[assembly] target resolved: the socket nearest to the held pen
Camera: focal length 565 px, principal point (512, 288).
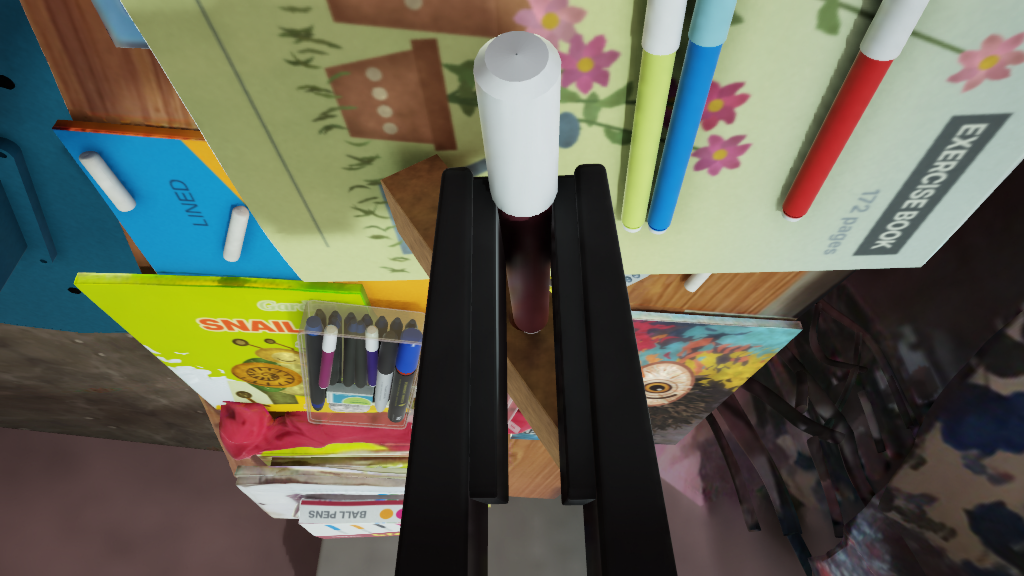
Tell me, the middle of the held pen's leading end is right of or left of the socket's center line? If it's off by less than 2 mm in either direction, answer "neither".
neither
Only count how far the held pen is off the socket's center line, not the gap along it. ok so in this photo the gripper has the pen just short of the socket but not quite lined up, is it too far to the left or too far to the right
too far to the right
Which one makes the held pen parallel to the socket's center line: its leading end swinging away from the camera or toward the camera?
toward
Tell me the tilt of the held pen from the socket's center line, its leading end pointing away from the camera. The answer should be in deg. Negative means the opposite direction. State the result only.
14
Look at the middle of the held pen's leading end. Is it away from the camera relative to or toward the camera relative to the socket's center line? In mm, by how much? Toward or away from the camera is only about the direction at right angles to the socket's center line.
toward, 3.4 mm
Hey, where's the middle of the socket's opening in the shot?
(527, 315)
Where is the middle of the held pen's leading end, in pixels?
(531, 322)
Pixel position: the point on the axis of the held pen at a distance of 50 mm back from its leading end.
(526, 227)
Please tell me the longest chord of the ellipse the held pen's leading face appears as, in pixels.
27 px
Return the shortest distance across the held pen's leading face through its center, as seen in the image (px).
26 px
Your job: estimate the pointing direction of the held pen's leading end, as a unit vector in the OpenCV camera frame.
[0.05, 0.35, 0.94]
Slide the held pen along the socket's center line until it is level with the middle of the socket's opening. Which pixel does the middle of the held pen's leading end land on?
(531, 327)
